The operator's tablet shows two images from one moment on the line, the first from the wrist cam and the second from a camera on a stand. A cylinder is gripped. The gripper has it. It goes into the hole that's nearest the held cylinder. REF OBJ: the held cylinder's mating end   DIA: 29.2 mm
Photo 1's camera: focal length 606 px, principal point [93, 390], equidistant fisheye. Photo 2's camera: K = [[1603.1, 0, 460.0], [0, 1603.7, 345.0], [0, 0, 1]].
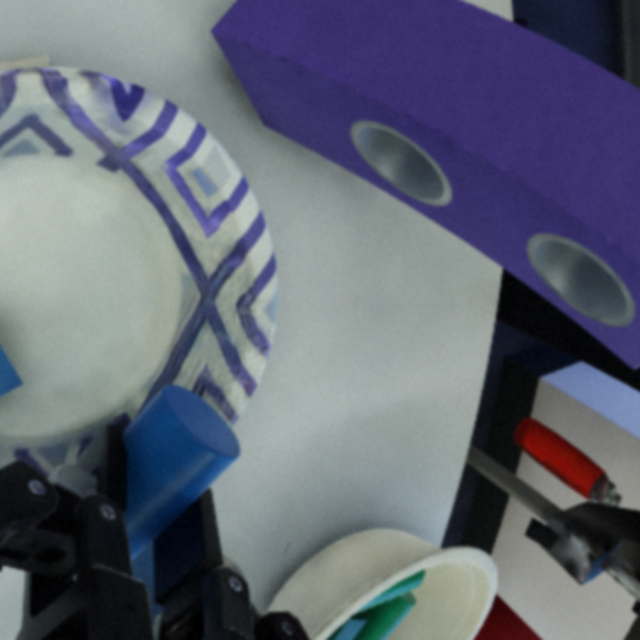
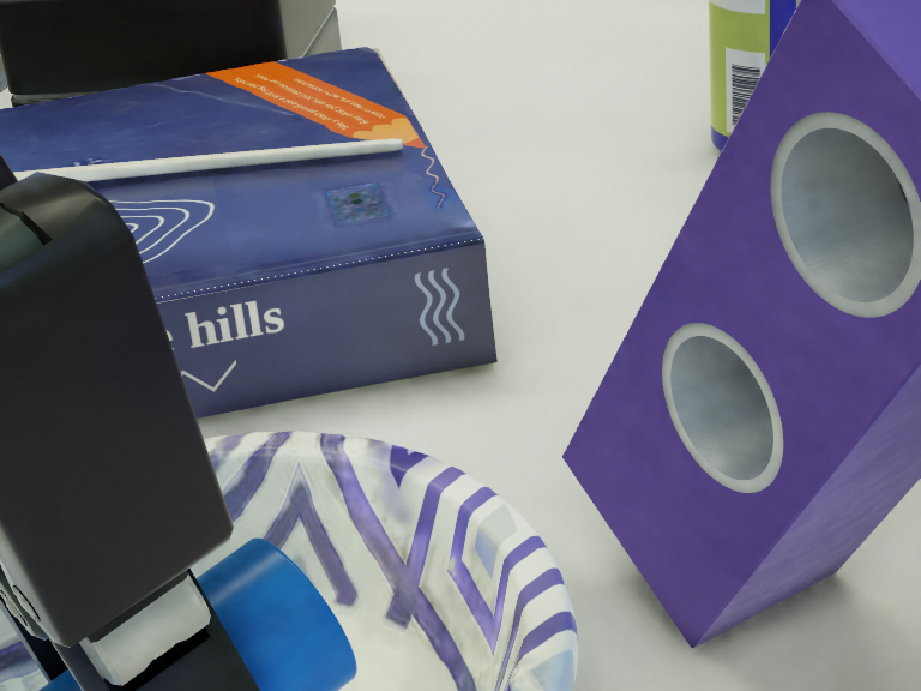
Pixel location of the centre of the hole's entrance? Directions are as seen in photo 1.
[400, 164]
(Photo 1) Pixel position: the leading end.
[203, 419]
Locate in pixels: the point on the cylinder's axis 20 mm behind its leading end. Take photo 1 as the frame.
[159, 466]
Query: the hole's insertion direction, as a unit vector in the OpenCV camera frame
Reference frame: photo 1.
[0.60, -0.77, -0.19]
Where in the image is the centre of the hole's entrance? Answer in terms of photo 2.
[720, 408]
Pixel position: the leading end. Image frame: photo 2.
[304, 606]
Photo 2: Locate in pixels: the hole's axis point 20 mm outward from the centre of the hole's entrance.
[639, 444]
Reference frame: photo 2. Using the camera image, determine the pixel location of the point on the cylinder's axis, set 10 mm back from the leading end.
[257, 642]
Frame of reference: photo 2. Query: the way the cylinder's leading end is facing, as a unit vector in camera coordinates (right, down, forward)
[0.75, -0.53, 0.40]
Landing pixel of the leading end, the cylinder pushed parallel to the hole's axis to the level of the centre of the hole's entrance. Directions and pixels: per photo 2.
[723, 417]
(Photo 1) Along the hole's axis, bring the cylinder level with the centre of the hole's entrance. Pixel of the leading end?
[398, 166]
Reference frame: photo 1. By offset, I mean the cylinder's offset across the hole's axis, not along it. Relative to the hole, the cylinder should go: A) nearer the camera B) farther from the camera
A
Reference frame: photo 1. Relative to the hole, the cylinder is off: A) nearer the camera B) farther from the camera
B
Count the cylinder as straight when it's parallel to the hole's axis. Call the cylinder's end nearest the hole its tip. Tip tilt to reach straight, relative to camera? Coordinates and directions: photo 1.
13° away from the camera.
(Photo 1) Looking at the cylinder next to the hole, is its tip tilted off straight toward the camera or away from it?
Its tip is tilted off toward the camera.
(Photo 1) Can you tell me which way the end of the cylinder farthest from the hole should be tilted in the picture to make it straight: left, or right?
Right
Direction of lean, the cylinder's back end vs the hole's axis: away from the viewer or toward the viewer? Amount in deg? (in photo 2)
4° away
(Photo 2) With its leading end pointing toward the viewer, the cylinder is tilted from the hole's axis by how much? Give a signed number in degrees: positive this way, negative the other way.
4
